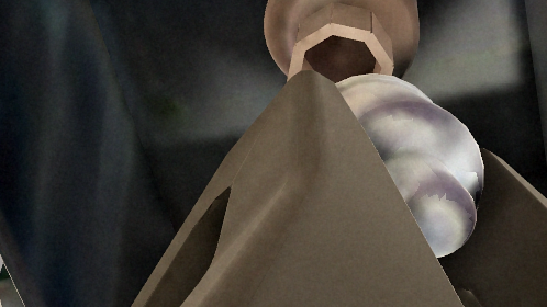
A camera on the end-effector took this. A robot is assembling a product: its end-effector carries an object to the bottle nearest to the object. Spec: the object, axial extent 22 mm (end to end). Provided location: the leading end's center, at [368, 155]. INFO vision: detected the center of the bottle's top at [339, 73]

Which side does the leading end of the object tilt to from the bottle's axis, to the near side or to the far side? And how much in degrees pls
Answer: far side, 14 degrees
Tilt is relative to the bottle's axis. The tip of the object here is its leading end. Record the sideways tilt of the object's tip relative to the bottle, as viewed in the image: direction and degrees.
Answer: Left, 14°
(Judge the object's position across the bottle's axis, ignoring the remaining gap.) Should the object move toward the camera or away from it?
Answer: toward
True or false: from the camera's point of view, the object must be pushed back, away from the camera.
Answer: False
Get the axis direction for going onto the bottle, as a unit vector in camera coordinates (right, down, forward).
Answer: [0.02, -0.42, 0.91]
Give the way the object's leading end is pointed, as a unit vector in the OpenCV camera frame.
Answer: [-0.23, -0.19, 0.95]
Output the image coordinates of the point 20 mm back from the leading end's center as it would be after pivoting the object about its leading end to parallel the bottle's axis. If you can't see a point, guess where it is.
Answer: [368, 272]
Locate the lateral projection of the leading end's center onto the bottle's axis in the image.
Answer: [335, 130]
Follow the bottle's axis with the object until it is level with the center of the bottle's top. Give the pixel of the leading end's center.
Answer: [367, 95]
